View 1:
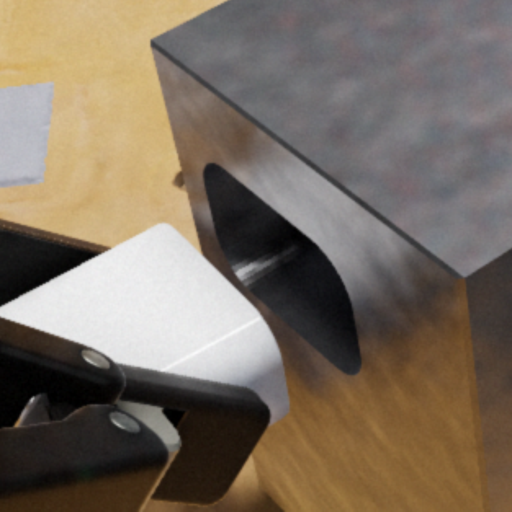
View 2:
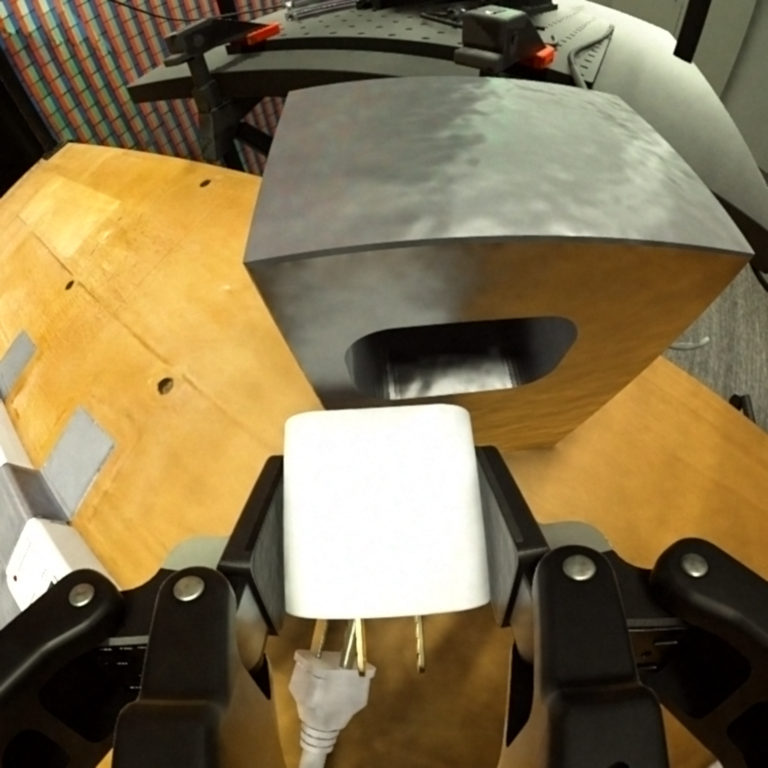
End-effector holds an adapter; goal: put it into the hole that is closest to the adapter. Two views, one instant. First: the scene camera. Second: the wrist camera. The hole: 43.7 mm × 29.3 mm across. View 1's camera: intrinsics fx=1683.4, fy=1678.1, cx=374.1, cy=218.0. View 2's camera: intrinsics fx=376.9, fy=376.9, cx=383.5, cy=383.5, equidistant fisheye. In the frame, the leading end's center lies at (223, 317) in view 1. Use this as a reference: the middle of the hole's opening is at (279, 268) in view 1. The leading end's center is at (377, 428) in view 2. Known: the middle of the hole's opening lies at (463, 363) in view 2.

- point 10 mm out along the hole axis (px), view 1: (231, 296)
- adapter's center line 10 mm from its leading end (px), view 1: (177, 343)
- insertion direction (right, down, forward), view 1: [0.79, -0.47, 0.40]
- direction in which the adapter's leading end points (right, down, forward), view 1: [0.80, -0.45, 0.40]
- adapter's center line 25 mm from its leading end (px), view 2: (383, 533)
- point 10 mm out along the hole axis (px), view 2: (472, 412)
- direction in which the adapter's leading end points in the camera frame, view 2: [-0.06, -0.90, 0.43]
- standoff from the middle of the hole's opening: 4.1 mm
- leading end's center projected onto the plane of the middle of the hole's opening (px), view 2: (376, 412)
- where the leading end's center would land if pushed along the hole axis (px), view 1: (241, 306)
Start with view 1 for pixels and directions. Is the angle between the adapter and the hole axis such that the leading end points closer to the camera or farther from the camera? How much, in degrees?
0.1° closer
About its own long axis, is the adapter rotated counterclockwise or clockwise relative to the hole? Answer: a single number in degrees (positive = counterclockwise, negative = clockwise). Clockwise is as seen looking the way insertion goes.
-2.7
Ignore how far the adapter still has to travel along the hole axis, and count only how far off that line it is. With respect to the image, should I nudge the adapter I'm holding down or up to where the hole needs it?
up
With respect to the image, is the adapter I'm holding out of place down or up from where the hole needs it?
down
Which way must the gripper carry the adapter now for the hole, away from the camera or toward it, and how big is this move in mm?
Toward the camera, 28.6 mm.
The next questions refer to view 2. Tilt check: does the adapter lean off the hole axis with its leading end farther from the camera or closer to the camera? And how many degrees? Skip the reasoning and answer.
1.1° farther
